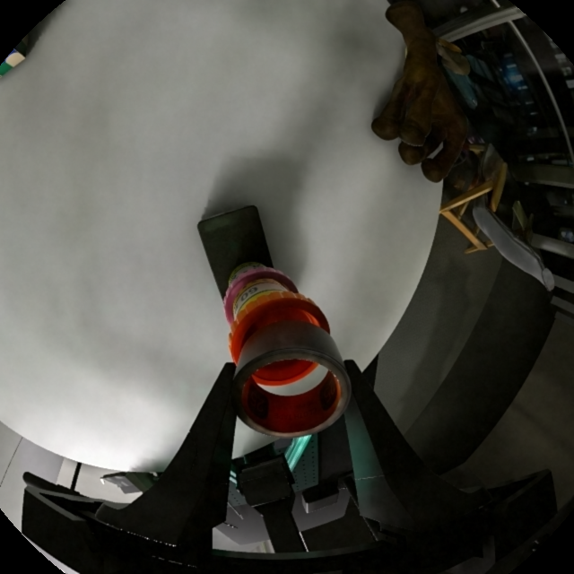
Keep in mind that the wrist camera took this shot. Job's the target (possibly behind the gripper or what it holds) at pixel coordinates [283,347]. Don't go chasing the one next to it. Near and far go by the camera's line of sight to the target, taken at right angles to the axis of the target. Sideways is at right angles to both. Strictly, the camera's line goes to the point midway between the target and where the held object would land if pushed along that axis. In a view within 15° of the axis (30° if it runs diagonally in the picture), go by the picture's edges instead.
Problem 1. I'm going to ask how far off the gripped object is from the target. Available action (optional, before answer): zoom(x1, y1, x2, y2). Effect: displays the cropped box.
zoom(190, 240, 370, 420)
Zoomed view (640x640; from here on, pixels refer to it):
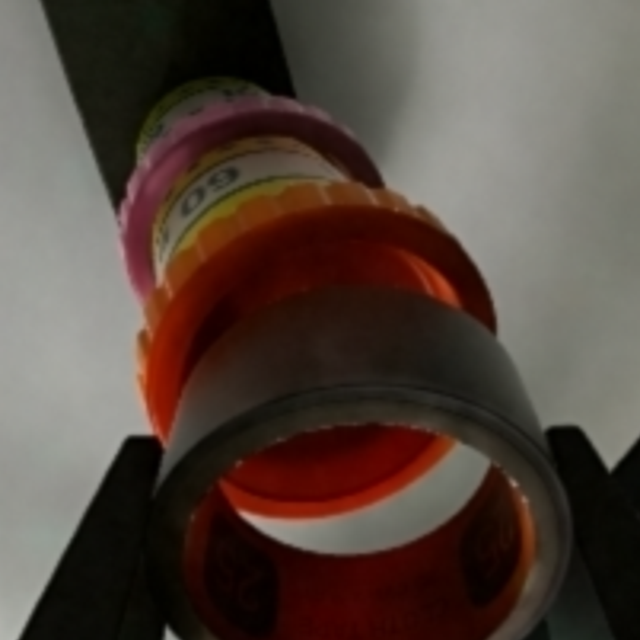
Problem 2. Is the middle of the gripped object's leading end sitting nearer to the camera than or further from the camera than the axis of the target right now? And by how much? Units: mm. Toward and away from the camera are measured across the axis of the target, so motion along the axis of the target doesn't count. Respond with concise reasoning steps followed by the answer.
Leading end at [353, 444], target at [332, 382]
Gap along the axis ≈ 7.3 mm
Pushed straight on, it lands at [337, 413]
Its miss has a component of 29.6 px further from the camera
Scale that way ≈ 5.85 px/mm
Offset = 29.6 / 5.85 = 5.1 mm
=> Further, 5.1 mm
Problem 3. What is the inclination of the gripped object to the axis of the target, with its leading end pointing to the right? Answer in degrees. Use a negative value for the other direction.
12
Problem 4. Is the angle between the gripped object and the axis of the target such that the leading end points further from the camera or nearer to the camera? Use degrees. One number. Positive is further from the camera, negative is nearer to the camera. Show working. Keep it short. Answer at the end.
Leading end at [353, 444]
20 mm back along its center line: [360, 540]
If it were straight, that would be at [406, 544]
The difference has a component of 19.9 px nearer to the camera
At about 6.0 px/mm, that's 19.9 / 6.0 = 3.3 mm
Its tail end leans asin(3.3 / 20) = 9° that way, so its leading end points further from the camera
=> 9
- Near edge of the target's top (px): [256, 232]
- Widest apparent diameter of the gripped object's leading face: 354 px
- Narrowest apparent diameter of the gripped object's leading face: 292 px
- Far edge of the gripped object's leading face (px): [413, 567]
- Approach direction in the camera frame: [-0.29, -0.32, 0.90]
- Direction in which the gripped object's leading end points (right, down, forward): [-0.03, -0.26, 0.97]
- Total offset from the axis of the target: 5.2 mm
